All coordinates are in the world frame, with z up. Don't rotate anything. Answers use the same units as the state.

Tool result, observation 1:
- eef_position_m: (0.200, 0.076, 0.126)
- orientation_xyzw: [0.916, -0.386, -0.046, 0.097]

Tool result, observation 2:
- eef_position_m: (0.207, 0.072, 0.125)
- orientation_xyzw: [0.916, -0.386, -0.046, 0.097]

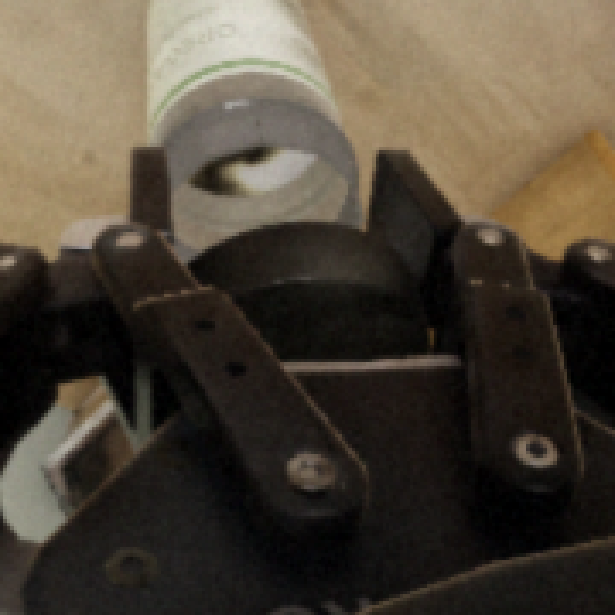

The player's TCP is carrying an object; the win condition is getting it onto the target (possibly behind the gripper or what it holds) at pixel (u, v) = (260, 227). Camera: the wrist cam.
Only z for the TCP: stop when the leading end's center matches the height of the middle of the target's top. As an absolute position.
(0.207, 0.072, 0.103)
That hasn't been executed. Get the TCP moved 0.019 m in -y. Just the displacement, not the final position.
(0.000, -0.019, 0.000)
